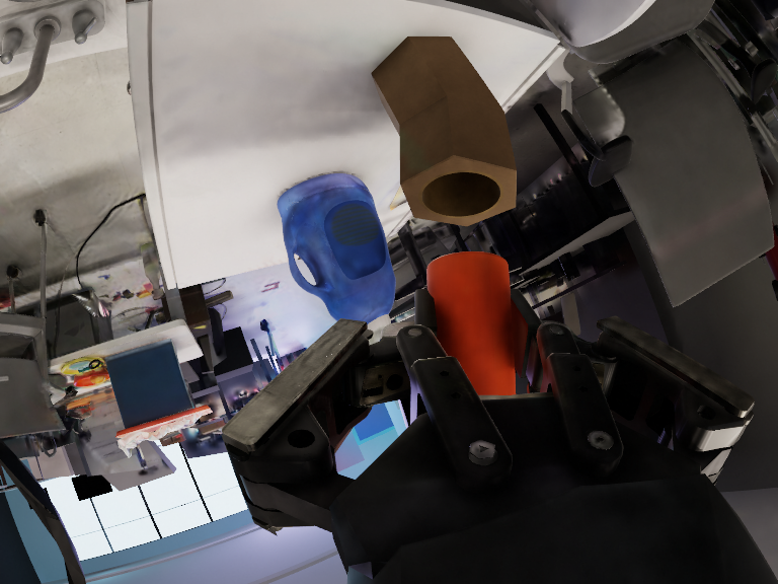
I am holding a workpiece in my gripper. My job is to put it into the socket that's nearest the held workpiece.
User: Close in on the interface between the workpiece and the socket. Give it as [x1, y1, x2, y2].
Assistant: [220, 80, 600, 460]
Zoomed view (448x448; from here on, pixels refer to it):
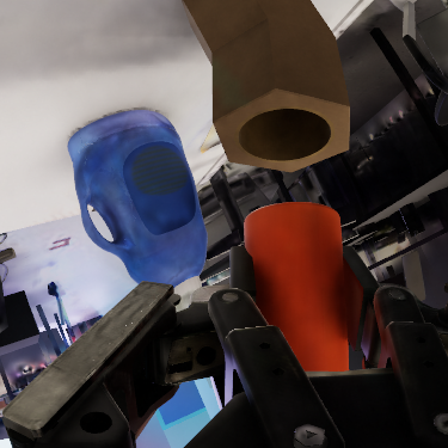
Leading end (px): x=291, y=218
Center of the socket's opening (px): x=284, y=136
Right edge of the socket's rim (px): x=331, y=133
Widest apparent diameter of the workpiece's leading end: 95 px
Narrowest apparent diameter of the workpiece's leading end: 32 px
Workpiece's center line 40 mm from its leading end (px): x=296, y=329
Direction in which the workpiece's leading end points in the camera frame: [0.01, -0.96, 0.28]
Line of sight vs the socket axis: 56°
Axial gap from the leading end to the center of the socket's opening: 36.7 mm
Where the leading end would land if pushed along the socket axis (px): x=285, y=133
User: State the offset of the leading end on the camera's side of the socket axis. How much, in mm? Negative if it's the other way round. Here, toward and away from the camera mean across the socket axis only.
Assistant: 2.3
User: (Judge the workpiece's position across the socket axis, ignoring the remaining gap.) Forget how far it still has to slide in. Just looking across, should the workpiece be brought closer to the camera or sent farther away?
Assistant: farther away
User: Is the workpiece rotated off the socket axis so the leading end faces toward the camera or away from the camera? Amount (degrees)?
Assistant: Toward, 4°
